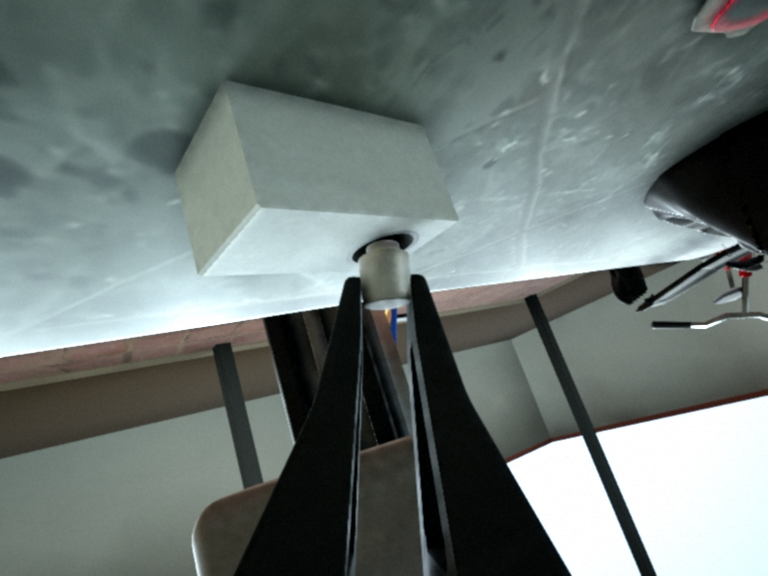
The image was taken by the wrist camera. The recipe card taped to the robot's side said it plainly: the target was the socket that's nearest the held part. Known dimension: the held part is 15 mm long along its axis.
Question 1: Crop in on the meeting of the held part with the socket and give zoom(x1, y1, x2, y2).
zoom(300, 190, 450, 340)
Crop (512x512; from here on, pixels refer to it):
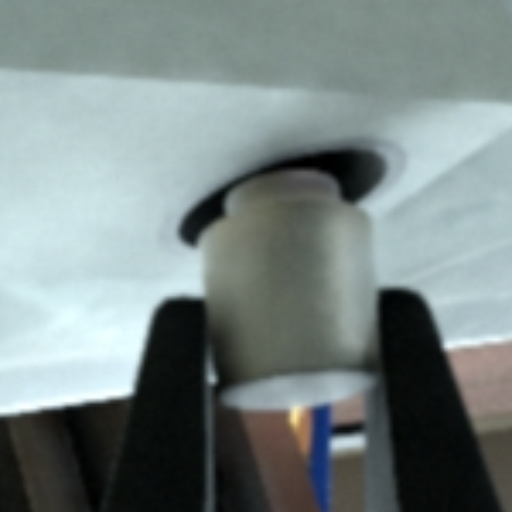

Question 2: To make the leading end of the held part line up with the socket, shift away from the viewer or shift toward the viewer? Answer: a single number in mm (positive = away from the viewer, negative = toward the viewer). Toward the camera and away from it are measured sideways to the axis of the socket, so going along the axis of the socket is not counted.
6.4

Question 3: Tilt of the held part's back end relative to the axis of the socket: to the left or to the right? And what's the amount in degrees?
Left, 11°

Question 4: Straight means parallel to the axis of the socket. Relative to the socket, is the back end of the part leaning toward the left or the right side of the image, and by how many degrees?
Toward the left side, 11 degrees
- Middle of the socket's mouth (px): [283, 201]
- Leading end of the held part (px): [281, 188]
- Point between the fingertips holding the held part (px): [288, 318]
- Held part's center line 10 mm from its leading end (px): [297, 325]
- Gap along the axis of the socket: 1.3 mm
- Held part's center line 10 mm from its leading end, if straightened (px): [325, 319]
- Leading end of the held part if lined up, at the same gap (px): [288, 217]
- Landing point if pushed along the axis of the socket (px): [275, 171]
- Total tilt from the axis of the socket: 11°
